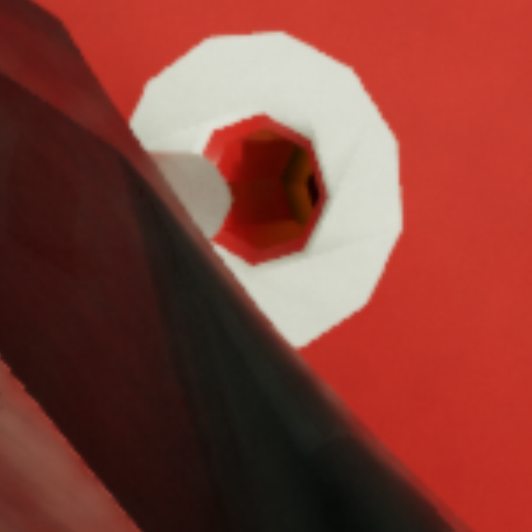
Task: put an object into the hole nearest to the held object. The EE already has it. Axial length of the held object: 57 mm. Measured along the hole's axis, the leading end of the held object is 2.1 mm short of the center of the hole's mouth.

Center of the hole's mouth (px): (253, 189)
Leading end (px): (217, 198)
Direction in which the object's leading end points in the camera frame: [0.48, 0.11, 0.87]
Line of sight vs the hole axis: 25 deg
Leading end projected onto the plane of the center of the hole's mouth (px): (231, 197)
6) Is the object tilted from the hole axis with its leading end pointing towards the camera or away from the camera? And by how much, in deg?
Away, 1 deg
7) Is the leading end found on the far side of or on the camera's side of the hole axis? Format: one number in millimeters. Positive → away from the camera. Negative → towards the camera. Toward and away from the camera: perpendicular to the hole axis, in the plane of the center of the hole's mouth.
1.6
